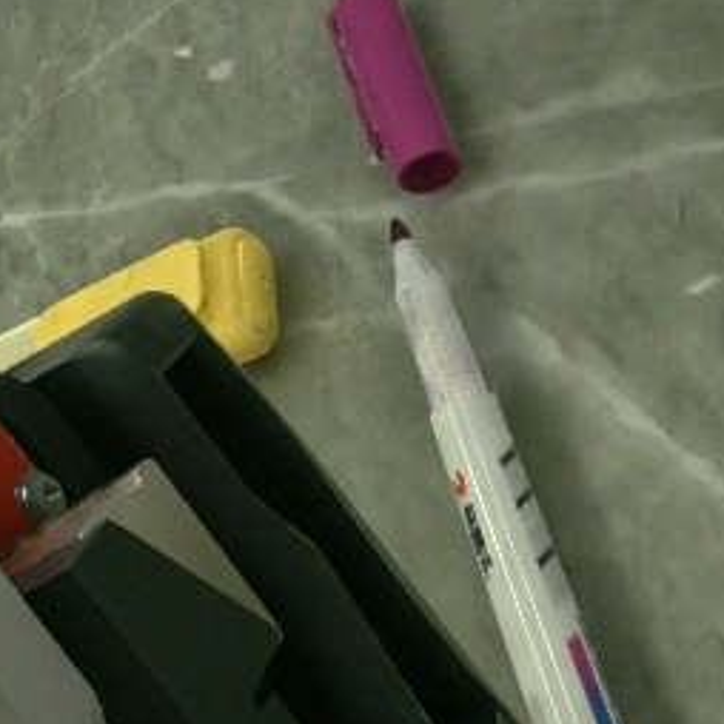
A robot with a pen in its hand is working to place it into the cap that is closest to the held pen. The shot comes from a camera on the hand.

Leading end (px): [394, 218]
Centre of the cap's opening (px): [429, 173]
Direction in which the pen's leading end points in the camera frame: [-0.28, -0.82, 0.50]
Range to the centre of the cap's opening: 21.2 cm
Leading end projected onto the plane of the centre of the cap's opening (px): [380, 179]
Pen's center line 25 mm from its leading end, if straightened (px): [440, 349]
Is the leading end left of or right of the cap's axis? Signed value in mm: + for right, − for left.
-7.8
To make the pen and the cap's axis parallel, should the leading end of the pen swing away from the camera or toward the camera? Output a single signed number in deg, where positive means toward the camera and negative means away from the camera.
-1.0
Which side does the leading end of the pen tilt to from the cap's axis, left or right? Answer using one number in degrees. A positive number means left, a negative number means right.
0.3
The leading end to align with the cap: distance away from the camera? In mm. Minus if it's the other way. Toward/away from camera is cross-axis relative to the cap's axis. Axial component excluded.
3.0
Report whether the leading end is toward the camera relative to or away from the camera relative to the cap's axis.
Toward
